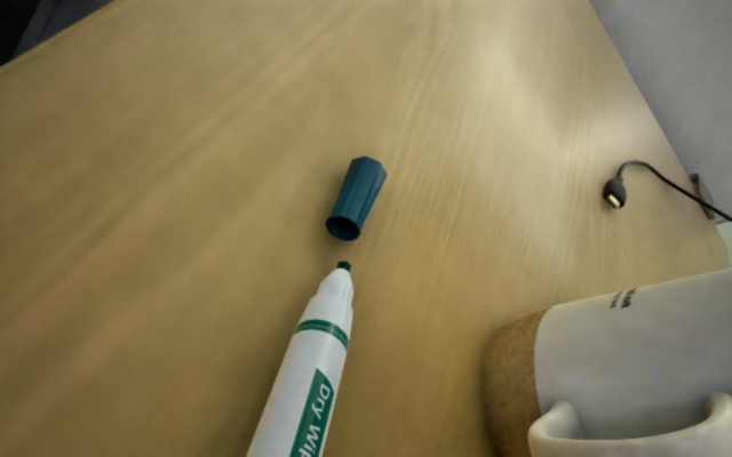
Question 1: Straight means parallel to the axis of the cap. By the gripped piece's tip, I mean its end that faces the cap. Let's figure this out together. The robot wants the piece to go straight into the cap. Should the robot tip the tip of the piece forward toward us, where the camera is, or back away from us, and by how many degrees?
Forward toward us, 12 degrees.
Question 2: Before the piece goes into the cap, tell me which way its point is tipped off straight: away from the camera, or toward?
Away
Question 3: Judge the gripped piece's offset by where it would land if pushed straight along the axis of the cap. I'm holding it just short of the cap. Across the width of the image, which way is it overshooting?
To the right.
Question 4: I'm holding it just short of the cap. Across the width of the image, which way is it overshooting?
To the right.
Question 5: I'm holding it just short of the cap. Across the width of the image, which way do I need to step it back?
To the left.
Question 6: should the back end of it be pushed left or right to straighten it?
left
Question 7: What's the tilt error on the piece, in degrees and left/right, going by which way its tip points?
3° left
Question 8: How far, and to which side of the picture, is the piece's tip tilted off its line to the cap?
3° to the left
